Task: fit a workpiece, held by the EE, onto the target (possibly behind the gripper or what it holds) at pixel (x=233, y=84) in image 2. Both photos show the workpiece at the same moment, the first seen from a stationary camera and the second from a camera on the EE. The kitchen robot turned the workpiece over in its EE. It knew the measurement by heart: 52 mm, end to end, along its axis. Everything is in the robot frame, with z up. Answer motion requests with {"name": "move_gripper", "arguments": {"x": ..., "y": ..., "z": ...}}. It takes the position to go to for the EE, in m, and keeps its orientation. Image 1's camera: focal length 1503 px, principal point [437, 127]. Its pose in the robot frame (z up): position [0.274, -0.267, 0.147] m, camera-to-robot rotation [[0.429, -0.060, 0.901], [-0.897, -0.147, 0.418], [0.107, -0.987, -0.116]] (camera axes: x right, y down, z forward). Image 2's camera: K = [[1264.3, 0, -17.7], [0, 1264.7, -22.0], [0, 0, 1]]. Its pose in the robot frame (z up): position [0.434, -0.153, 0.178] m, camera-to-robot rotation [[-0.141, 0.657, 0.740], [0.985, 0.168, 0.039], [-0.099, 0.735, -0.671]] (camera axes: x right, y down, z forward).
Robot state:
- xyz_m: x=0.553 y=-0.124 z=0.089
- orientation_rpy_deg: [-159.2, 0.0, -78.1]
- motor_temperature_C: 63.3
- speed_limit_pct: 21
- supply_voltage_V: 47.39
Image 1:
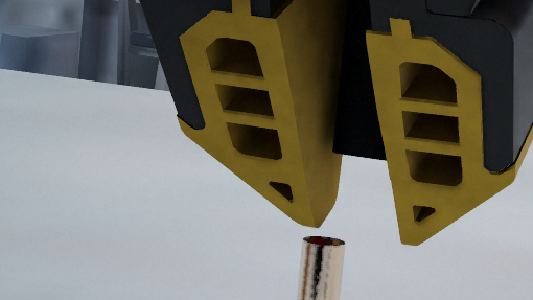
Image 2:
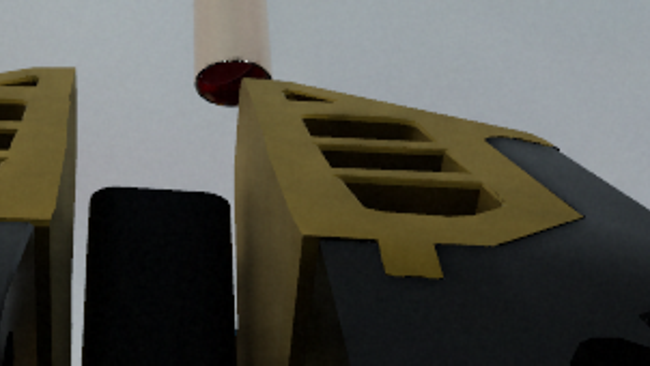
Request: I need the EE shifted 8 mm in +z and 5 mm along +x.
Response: {"name": "move_gripper", "arguments": {"x": 0.558, "y": -0.124, "z": 0.097}}
